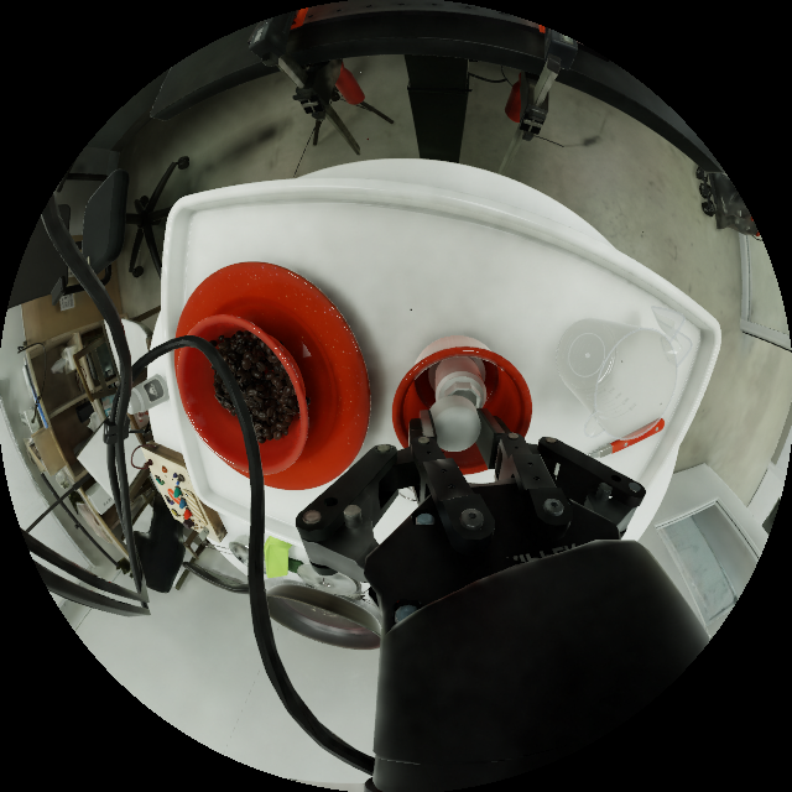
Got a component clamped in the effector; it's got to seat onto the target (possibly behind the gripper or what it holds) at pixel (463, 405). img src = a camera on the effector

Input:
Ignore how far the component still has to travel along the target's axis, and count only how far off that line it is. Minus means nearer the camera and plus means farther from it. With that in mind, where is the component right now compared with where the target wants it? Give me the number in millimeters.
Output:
+1.7 mm
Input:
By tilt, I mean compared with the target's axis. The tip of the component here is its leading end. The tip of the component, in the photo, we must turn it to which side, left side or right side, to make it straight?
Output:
right
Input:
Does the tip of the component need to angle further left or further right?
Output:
Further right
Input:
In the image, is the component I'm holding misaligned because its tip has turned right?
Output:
No
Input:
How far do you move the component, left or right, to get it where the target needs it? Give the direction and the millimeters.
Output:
8.1 mm right
